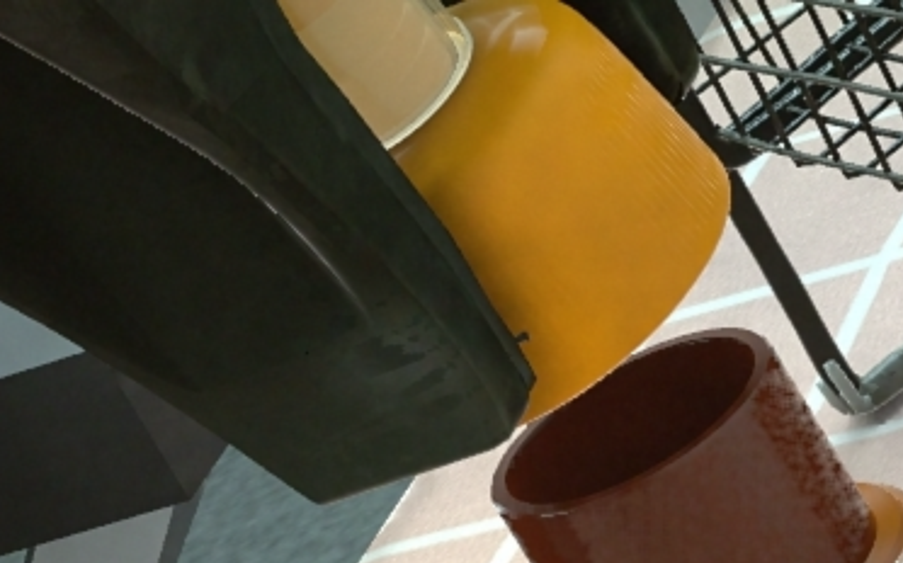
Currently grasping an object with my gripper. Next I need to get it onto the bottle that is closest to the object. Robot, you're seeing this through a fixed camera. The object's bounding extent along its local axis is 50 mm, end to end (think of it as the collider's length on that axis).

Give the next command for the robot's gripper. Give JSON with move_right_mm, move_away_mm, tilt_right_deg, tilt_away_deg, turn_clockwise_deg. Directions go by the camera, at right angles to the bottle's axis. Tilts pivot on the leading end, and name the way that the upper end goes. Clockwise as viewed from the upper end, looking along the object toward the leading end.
{"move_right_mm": 0.0, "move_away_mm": -0.5, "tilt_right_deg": 8, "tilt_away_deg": 5, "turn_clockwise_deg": 0}
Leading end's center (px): (560, 298)
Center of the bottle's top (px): (629, 419)
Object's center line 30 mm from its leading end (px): (329, 15)
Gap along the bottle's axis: 11.2 mm
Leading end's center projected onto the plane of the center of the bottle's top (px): (629, 416)
